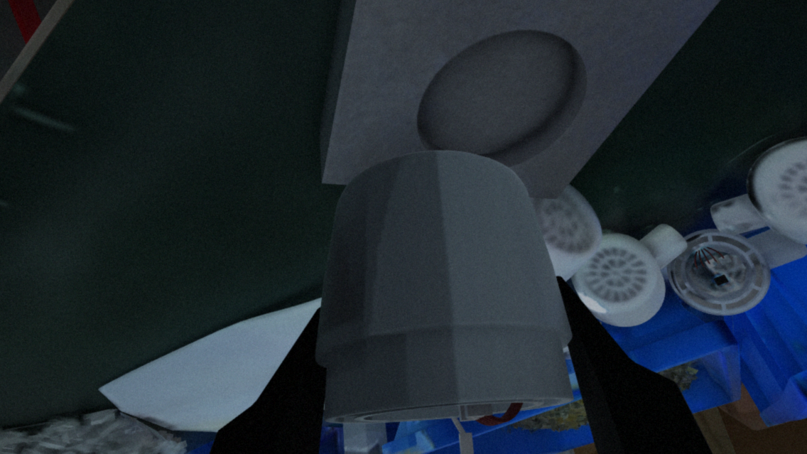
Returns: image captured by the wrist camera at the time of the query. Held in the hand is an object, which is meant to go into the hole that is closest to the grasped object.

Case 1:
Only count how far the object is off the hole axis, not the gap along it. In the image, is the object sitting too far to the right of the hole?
No
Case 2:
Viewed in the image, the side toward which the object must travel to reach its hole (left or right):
Right
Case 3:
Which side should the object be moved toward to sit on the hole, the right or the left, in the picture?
right
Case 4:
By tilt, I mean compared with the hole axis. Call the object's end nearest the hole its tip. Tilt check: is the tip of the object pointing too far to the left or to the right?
right
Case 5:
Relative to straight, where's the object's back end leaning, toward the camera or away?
It's leaning away from the camera.
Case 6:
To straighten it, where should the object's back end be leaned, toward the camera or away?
It should be leaned toward the camera.
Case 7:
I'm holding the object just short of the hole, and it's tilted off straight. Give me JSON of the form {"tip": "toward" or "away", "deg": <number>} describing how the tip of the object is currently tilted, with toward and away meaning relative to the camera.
{"tip": "toward", "deg": 5}
